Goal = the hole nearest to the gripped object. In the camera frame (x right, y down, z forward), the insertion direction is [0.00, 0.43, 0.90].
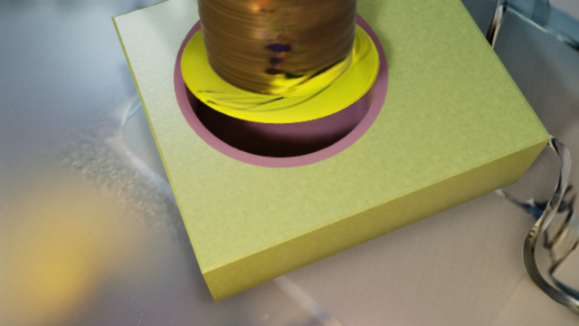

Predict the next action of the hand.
Tilt the gripped object's top 19 deg to the near side, pivoting on its leading end. Move the gripped object 3.2 mm to the far side. Then guide it straight in.
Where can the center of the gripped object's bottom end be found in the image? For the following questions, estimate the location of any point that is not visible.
(280, 59)
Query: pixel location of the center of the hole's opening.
(280, 70)
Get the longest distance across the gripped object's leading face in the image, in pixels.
198
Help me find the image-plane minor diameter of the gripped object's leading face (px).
117
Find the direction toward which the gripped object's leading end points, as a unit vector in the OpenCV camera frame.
[0.01, 0.71, 0.71]
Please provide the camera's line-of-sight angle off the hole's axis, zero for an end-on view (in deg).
34
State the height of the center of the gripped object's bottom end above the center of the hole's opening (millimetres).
12.6
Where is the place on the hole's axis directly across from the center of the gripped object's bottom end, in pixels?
(280, 52)
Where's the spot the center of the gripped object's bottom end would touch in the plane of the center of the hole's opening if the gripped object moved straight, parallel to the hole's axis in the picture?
(280, 77)
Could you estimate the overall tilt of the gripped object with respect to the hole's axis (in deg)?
19
